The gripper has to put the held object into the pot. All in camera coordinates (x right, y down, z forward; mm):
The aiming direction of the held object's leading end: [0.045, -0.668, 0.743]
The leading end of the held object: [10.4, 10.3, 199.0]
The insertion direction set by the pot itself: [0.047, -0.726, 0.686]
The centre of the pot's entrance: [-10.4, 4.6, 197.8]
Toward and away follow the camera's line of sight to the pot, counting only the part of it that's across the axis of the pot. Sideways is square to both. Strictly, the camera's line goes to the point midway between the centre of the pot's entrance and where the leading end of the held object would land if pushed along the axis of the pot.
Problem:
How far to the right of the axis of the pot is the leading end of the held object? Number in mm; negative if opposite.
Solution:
21

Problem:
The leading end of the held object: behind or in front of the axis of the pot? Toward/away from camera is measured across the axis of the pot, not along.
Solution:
behind

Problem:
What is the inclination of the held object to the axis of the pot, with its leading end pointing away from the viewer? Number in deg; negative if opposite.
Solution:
5
